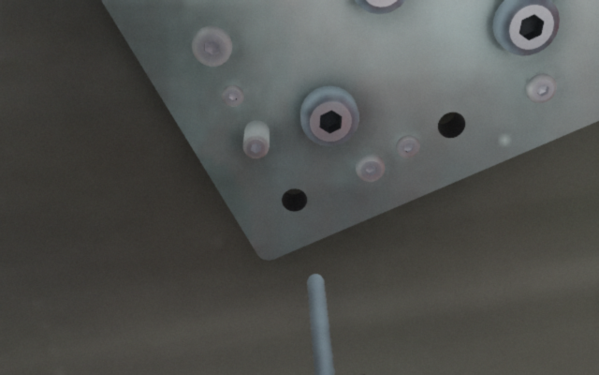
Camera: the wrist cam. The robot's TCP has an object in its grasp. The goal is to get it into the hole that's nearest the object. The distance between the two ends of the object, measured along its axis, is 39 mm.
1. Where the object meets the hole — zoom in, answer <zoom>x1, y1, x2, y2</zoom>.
<zoom>150, 75, 450, 375</zoom>
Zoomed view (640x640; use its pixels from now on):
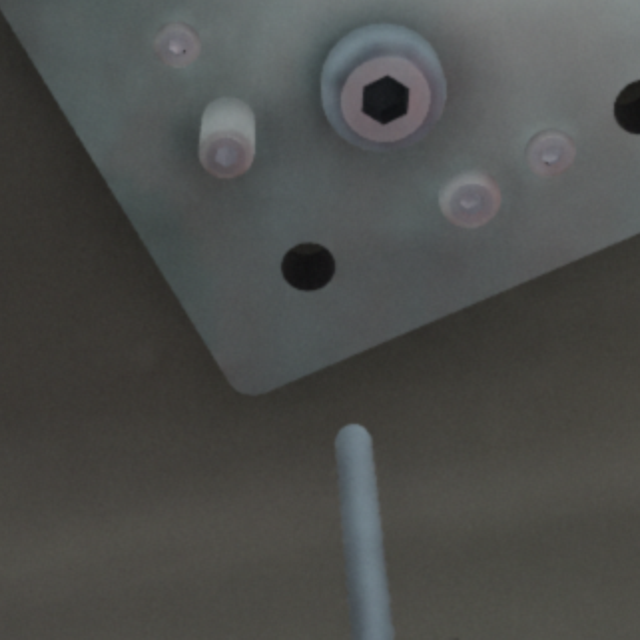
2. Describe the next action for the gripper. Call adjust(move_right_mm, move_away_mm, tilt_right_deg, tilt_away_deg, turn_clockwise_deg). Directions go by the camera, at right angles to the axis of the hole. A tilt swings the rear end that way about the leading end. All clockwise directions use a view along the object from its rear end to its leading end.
adjust(-3.1, -2.2, 0, -1, 0)
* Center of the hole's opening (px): (308, 267)
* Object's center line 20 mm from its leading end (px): (367, 585)
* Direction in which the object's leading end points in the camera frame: [-0.04, -0.46, 0.89]
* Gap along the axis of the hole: 30 mm
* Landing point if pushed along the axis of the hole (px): (338, 282)
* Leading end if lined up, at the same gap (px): (316, 419)
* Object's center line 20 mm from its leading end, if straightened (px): (366, 581)
